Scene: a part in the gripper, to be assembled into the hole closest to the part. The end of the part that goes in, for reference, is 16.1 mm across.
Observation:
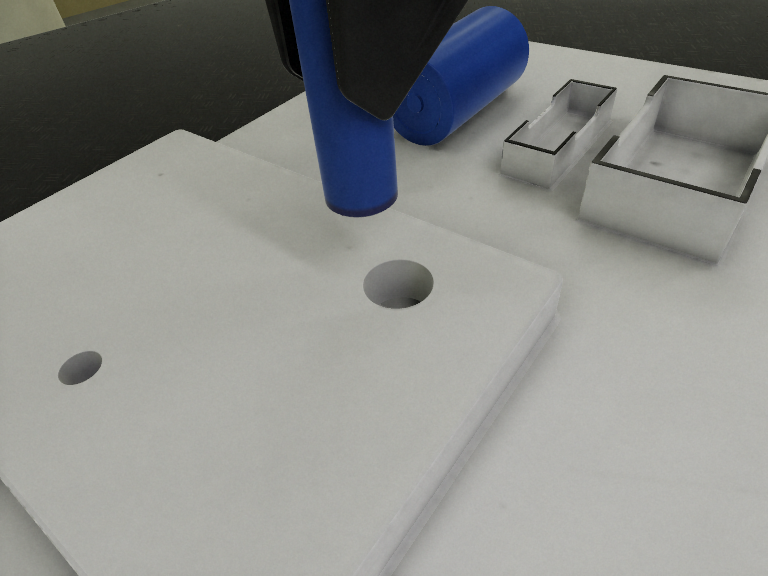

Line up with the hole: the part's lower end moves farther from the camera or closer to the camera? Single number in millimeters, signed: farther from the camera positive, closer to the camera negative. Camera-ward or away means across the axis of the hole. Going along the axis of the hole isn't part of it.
-5
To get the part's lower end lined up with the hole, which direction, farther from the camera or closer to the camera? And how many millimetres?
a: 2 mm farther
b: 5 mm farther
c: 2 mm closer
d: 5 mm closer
d
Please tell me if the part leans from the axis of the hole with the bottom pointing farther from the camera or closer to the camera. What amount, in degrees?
1 degree closer
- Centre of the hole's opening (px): (398, 282)
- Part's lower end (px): (361, 197)
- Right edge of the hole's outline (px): (433, 279)
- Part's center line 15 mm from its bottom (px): (353, 133)
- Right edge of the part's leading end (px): (398, 193)
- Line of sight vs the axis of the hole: 46 degrees
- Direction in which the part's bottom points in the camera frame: [0.07, 0.73, 0.68]
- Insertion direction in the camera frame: [0.08, 0.71, 0.70]
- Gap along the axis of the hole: 22 mm
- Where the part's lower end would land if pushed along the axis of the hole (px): (371, 270)
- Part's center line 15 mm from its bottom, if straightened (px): (353, 134)
